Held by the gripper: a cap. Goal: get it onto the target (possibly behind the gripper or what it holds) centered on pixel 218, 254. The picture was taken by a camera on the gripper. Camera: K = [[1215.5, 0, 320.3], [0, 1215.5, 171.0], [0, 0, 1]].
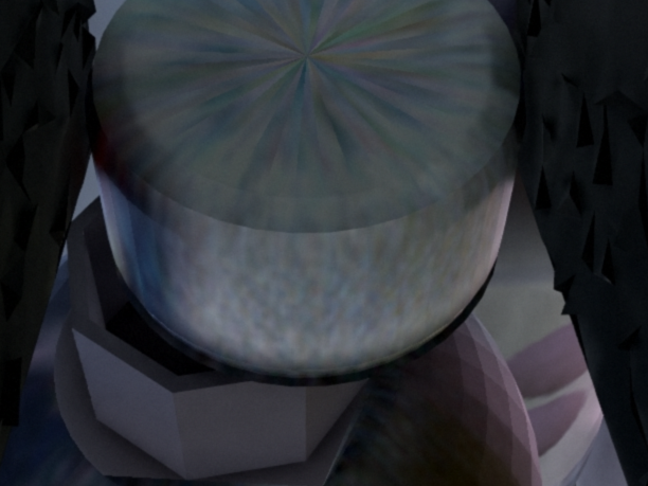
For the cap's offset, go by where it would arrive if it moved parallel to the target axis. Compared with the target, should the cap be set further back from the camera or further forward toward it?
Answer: Further forward

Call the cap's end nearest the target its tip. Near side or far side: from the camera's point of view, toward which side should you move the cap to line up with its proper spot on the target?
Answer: Near side

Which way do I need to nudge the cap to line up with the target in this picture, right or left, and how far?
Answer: Left, 7.3 mm

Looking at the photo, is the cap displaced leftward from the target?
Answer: No

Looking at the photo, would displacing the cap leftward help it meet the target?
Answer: Yes
